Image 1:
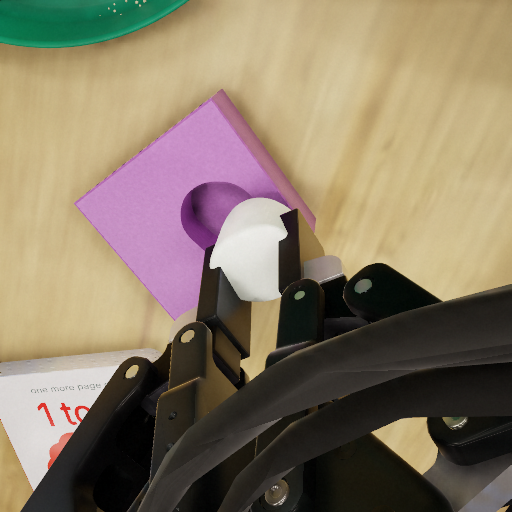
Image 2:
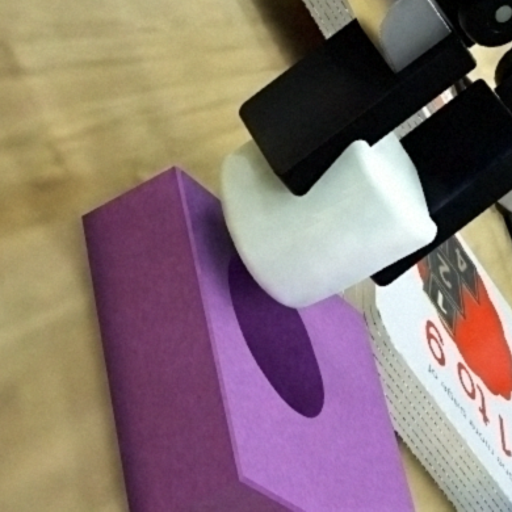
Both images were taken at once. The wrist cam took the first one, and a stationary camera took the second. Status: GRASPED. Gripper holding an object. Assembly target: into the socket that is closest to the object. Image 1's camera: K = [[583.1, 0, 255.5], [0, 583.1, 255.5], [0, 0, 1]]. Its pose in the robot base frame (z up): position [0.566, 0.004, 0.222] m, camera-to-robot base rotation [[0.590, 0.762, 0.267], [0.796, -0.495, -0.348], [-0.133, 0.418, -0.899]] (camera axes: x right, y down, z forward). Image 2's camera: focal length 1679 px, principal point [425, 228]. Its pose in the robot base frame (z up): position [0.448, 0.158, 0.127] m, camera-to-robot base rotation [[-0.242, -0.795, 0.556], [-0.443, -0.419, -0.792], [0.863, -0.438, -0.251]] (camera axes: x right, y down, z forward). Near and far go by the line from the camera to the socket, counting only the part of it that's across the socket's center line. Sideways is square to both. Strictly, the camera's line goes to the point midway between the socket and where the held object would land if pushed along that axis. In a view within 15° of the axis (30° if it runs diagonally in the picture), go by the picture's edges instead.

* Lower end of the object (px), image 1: [266, 231]
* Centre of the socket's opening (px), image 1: [222, 219]
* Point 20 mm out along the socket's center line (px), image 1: [211, 240]
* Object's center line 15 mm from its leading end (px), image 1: [261, 248]
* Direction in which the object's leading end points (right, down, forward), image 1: [0.14, -0.43, 0.89]
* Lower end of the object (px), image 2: [254, 238]
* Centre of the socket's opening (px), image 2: [276, 334]
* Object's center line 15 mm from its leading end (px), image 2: [327, 200]
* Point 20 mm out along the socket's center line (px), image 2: [372, 286]
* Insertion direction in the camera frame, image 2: [-0.86, 0.44, 0.25]
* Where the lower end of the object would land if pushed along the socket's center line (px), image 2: [225, 253]
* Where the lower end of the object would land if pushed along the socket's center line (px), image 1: [268, 224]

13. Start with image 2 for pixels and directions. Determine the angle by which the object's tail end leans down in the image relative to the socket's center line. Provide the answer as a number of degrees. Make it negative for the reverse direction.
0

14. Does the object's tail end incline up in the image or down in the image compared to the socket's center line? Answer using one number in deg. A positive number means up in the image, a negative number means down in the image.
0

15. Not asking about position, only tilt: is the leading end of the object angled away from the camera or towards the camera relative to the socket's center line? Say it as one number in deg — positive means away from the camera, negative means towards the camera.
-1

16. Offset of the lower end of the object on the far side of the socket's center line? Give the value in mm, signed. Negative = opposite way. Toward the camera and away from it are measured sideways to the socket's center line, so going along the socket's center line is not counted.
-4.0

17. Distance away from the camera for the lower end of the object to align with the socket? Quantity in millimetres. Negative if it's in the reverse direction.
4.0

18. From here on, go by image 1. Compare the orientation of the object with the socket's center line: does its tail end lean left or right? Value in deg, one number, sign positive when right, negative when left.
0
